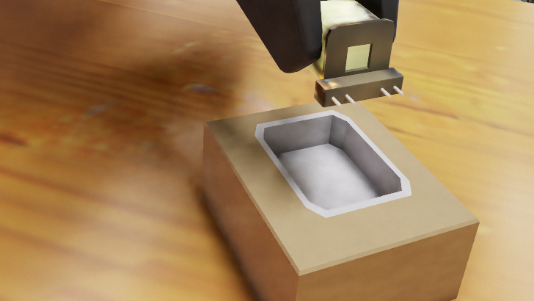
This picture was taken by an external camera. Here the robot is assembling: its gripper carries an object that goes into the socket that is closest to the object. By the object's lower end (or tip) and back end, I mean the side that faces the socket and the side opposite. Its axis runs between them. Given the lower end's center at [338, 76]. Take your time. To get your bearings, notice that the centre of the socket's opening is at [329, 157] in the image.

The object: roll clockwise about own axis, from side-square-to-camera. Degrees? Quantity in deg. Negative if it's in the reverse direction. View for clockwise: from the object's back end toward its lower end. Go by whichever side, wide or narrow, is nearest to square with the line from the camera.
-31.4

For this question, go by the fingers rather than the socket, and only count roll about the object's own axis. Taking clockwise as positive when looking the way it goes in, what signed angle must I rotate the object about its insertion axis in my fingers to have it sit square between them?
-1.5°

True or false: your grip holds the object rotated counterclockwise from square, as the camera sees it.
False

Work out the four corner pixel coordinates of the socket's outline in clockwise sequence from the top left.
[256, 129], [339, 113], [410, 188], [317, 212]

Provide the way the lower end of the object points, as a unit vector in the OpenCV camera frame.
[-0.07, 0.86, 0.51]

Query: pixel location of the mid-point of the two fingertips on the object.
[338, 59]

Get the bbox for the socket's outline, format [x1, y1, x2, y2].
[256, 113, 410, 212]

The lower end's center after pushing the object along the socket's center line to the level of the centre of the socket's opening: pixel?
[325, 167]

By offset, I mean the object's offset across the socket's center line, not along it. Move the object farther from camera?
Yes

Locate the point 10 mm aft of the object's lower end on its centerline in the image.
[343, 30]

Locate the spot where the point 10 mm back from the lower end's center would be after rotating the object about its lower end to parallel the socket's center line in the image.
[344, 30]

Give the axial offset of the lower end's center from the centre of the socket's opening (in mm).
22.7 mm
